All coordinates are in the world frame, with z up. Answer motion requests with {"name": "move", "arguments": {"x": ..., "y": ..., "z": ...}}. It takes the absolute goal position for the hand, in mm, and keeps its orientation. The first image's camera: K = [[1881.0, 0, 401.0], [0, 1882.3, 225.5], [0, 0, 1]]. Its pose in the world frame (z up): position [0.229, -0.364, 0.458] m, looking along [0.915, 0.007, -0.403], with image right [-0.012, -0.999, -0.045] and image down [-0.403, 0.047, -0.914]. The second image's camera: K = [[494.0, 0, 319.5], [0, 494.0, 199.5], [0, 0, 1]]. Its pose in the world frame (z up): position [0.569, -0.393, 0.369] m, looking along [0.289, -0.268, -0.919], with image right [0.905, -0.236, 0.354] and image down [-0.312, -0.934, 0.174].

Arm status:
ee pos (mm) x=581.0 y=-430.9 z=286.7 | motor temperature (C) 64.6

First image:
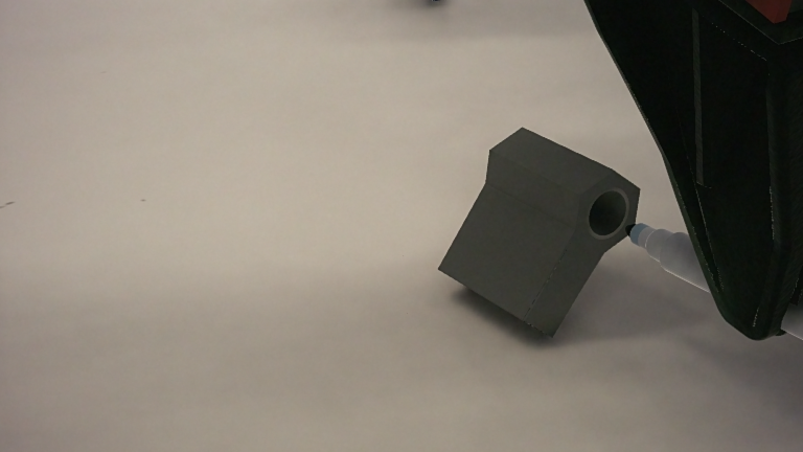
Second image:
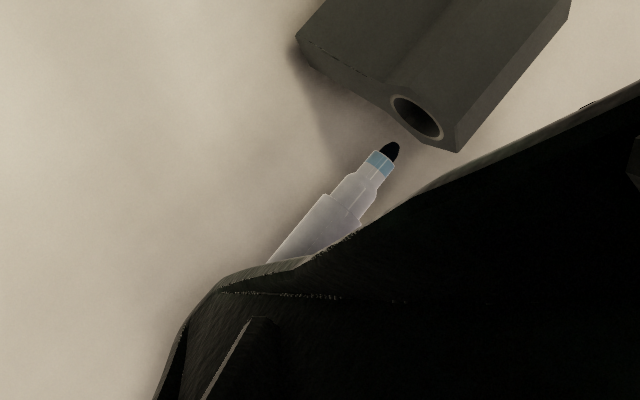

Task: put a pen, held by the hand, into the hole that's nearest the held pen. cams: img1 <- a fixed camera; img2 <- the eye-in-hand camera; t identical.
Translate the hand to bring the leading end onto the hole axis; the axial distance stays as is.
{"name": "move", "arguments": {"x": 580.3, "y": -429.8, "z": 288.8}}
